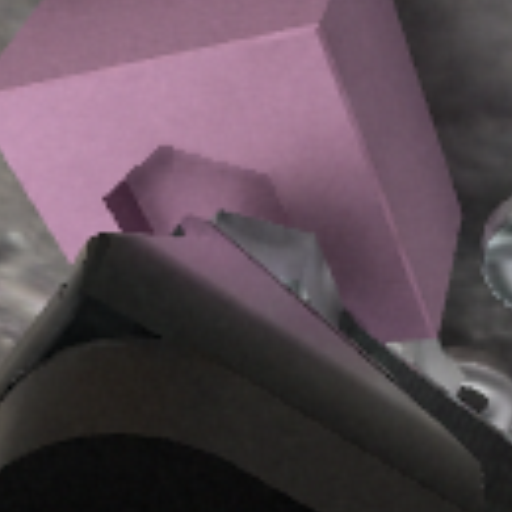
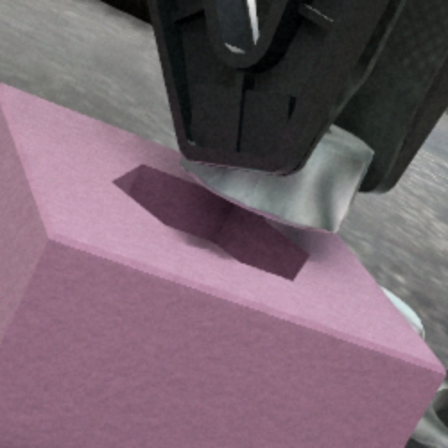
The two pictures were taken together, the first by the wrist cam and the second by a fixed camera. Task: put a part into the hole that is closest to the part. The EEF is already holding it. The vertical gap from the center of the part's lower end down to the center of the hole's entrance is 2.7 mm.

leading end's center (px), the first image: (255, 278)
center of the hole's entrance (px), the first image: (202, 227)
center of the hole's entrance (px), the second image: (214, 219)
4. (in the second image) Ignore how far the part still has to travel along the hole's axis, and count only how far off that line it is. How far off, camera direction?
7 mm too far from the camera.
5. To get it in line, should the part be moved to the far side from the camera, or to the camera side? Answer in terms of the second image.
To the camera side, 7 mm.
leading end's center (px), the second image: (262, 198)
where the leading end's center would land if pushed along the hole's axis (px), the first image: (261, 262)
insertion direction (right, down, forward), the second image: [-0.44, 0.84, 0.32]
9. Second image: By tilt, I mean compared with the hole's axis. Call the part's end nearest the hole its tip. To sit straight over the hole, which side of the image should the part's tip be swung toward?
Left
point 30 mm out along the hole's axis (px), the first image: (116, 422)
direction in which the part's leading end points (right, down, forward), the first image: [0.25, -0.64, 0.73]
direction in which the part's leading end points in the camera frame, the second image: [-0.37, 0.89, 0.27]
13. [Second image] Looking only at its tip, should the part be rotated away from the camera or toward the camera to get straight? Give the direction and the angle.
Away from the camera, 2.7°
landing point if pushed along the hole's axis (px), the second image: (251, 219)
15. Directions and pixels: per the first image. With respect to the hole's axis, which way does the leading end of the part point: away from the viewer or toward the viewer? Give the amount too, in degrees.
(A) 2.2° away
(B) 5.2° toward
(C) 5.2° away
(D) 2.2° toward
C
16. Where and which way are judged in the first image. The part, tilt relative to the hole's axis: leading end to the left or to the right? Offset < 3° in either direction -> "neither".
neither
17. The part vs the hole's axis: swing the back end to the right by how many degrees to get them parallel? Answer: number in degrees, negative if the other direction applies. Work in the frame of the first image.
-1.4
